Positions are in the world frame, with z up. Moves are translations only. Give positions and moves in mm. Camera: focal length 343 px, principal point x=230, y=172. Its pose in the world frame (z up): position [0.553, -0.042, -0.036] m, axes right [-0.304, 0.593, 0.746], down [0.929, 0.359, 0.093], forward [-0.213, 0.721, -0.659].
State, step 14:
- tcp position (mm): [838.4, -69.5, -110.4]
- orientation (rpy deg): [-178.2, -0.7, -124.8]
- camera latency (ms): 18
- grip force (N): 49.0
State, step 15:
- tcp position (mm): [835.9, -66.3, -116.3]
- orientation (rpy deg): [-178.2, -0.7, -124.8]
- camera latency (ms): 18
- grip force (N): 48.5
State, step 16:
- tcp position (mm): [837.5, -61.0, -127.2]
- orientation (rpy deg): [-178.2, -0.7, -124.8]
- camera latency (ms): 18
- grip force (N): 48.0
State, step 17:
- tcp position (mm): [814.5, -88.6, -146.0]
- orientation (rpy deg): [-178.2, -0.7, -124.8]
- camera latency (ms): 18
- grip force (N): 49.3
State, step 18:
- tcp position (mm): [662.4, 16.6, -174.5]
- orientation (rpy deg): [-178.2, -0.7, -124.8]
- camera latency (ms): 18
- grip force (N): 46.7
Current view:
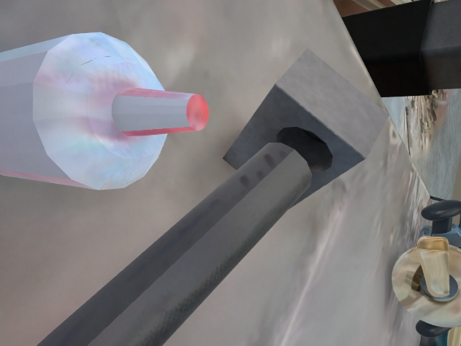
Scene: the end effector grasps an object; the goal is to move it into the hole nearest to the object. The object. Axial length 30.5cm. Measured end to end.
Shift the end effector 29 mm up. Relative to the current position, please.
[0.0, 0.0, 29.0]
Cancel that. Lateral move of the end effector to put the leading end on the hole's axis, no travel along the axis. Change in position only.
[0.0, 0.0, 4.3]
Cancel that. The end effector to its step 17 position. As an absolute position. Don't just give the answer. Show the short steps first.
Now at [662.4, 16.6, -174.5]
Move by [152.1, -105.2, 28.5]
x: 662.4 + 152.1 = 814.5
y: 16.6 - 105.2 = -88.6
z: -174.5 + 28.5 = -146.0
So: [814.5, -88.6, -146.0]
